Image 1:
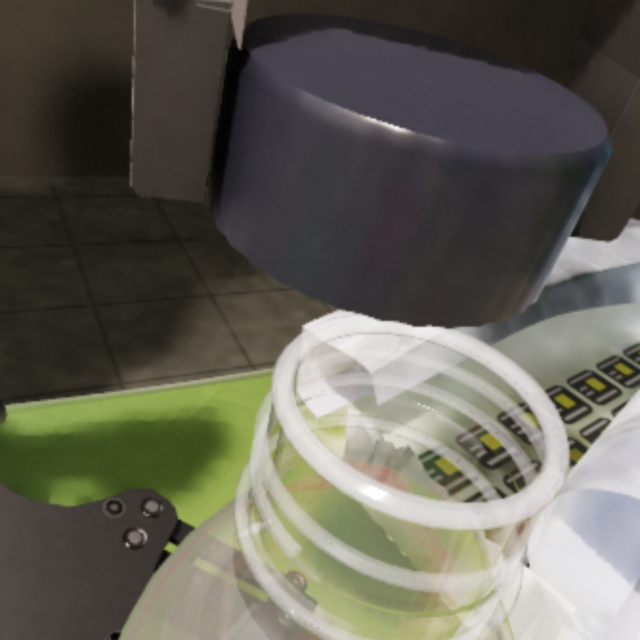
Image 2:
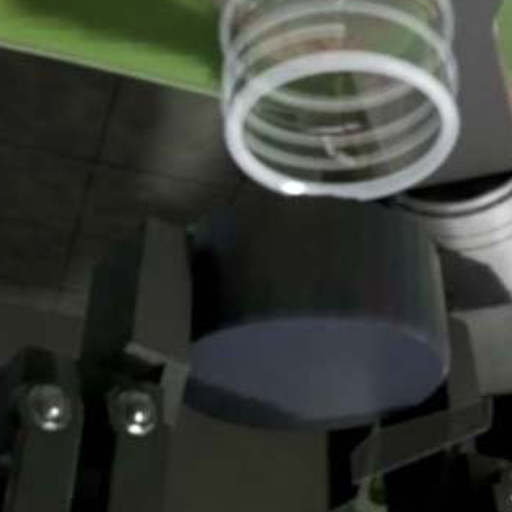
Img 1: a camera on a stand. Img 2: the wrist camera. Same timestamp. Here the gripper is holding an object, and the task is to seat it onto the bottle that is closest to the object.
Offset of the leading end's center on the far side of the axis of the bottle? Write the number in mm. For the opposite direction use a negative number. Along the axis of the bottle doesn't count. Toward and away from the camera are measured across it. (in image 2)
15
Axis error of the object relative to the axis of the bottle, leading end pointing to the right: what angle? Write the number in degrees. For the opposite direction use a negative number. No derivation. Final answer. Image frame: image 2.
-1
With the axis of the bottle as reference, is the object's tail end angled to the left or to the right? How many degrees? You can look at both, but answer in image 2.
Right, 1 degree
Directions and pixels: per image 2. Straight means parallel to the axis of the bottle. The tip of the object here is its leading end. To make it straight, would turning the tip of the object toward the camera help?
Yes
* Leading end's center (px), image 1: [378, 221]
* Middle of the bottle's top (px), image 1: [423, 395]
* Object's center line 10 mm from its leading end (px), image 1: [402, 142]
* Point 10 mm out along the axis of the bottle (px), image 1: [450, 321]
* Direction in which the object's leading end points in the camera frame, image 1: [-0.21, 0.80, 0.57]
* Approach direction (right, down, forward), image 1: [-0.19, 0.83, 0.53]
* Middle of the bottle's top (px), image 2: [341, 140]
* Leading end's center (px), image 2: [302, 273]
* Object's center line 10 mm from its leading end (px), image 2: [303, 333]
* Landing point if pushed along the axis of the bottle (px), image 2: [301, 199]
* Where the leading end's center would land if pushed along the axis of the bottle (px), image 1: [353, 311]
